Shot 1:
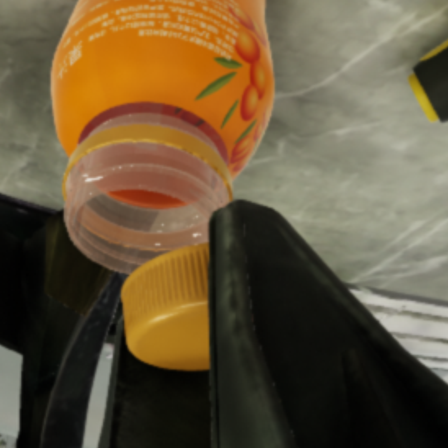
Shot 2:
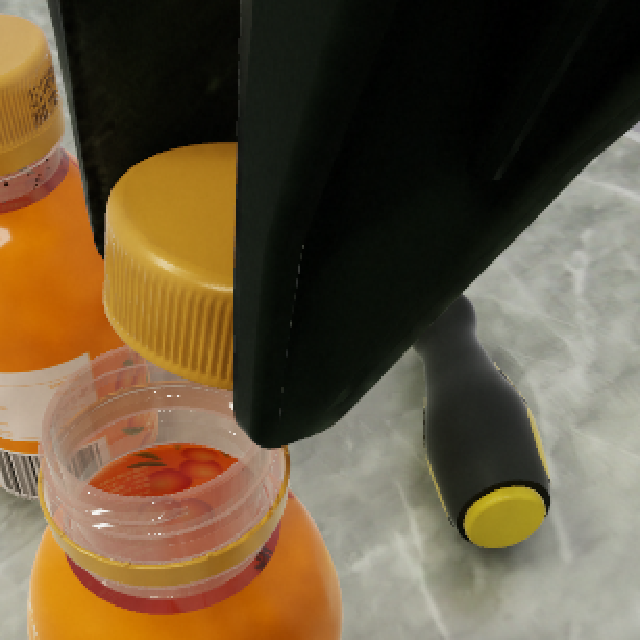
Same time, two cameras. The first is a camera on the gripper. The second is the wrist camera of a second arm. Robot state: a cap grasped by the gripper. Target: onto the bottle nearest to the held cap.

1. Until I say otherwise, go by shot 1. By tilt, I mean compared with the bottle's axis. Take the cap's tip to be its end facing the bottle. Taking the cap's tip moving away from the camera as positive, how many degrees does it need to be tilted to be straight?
5°
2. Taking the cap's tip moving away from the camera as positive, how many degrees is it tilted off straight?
-5°
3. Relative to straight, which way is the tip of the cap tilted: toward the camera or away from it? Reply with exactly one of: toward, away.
toward
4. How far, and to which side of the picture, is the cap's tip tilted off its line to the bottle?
10° to the left
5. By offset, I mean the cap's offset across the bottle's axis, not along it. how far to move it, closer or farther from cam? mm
closer, 4.4 mm
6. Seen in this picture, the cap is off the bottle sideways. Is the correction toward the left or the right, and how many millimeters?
Toward the left, 16.6 mm
